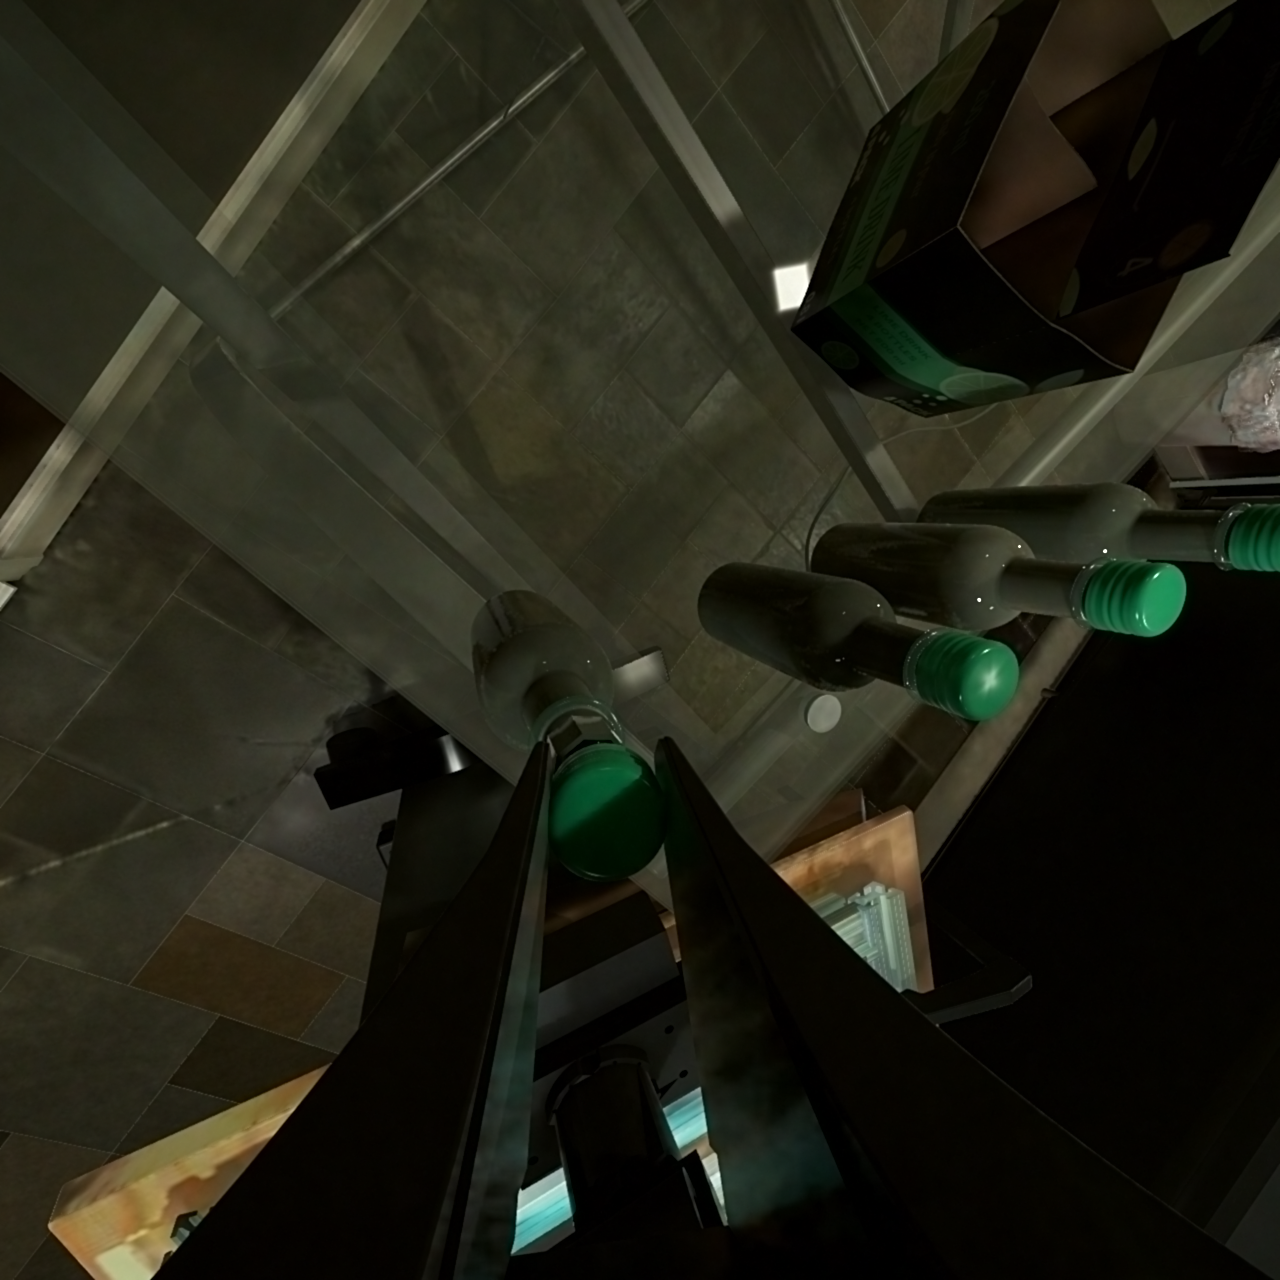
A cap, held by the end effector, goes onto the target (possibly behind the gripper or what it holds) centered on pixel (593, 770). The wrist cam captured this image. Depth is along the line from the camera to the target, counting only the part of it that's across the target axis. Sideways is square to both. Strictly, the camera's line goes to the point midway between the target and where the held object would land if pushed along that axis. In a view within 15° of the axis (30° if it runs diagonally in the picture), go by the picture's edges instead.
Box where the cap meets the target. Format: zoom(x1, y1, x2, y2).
zoom(500, 690, 690, 880)
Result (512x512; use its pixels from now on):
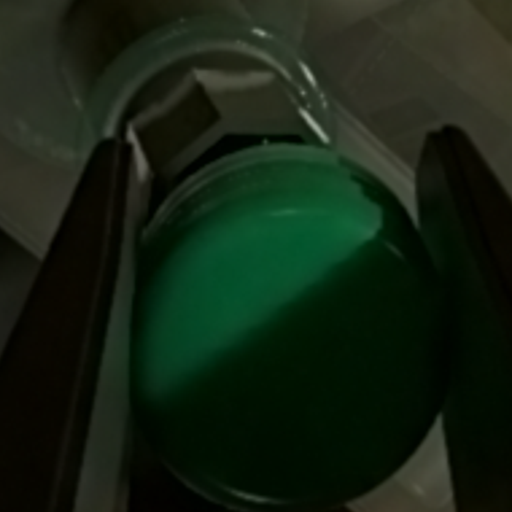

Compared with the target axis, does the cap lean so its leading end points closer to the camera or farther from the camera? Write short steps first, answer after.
Leading end at [281, 291]
10 mm back along its center line: [287, 331]
If it were straight, that would be at [313, 351]
The difference has a component of 28.0 px closer to the camera
At about 10.76 px/mm, that's 28.0 / 10.76 = 2.6 mm
Its rear end leans asin(2.6 / 10) = 15° that way, so its leading end points farther from the camera
Answer: Farther

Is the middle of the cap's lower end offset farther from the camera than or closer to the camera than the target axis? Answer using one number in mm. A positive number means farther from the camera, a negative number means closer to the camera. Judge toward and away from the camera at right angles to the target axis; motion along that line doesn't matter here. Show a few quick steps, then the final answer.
Leading end at [281, 291], target at [250, 217]
Gap along the axis ≈ 7.5 mm
Pushed straight on, it lands at [260, 251]
Its miss has a component of 34.8 px farther from the camera
Scale that way ≈ 9.75 px/mm
Offset = 34.8 / 9.75 = 3.6 mm
Answer: 3.6

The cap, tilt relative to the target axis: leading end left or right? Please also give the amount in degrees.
6° right
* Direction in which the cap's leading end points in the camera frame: [-0.11, -0.03, 0.99]
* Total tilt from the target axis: 16°
